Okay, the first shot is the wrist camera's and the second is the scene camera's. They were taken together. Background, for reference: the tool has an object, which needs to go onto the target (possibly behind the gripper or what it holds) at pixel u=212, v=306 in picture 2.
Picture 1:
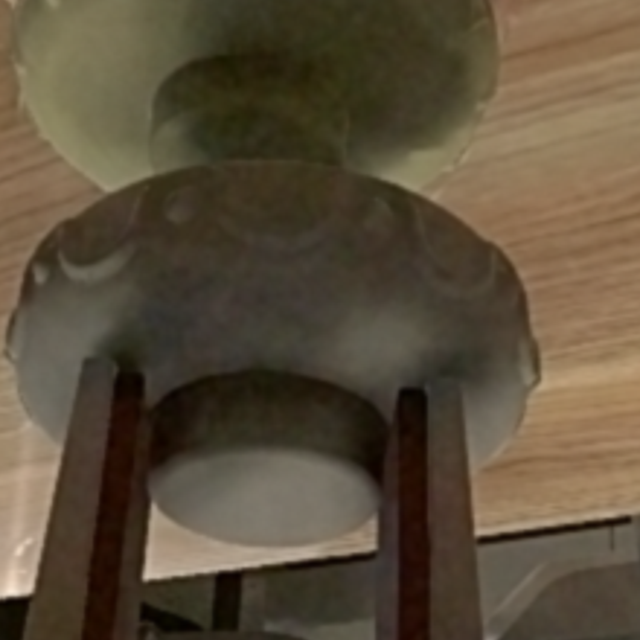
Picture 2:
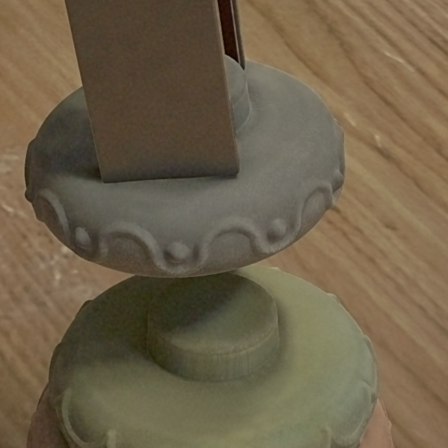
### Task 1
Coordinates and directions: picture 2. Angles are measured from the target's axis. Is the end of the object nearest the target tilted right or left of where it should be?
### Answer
right
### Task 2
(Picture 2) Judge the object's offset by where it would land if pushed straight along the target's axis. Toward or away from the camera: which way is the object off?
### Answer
Away from the camera
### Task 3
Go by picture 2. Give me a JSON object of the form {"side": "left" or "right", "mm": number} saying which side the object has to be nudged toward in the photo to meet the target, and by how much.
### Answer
{"side": "right", "mm": 4}
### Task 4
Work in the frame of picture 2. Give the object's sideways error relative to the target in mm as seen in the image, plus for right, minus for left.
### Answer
-4 mm
